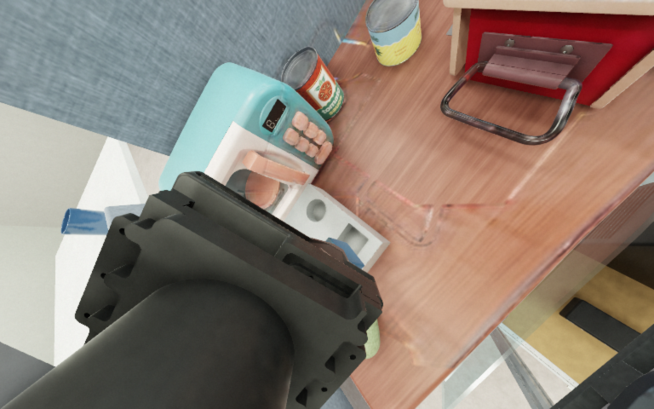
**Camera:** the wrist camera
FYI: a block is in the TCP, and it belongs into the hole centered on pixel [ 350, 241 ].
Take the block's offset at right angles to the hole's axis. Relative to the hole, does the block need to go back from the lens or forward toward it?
Back from the lens, 6.5 mm.
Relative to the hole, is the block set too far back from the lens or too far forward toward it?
Too far forward toward the lens, 6.5 mm.
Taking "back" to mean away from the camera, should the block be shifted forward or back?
back
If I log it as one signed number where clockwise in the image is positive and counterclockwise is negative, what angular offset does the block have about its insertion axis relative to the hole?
5°
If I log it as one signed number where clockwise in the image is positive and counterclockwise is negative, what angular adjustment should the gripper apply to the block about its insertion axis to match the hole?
-5°
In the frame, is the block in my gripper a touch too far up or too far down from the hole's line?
down
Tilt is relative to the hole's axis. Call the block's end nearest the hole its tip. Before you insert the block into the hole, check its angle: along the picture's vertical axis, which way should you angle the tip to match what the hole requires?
Up
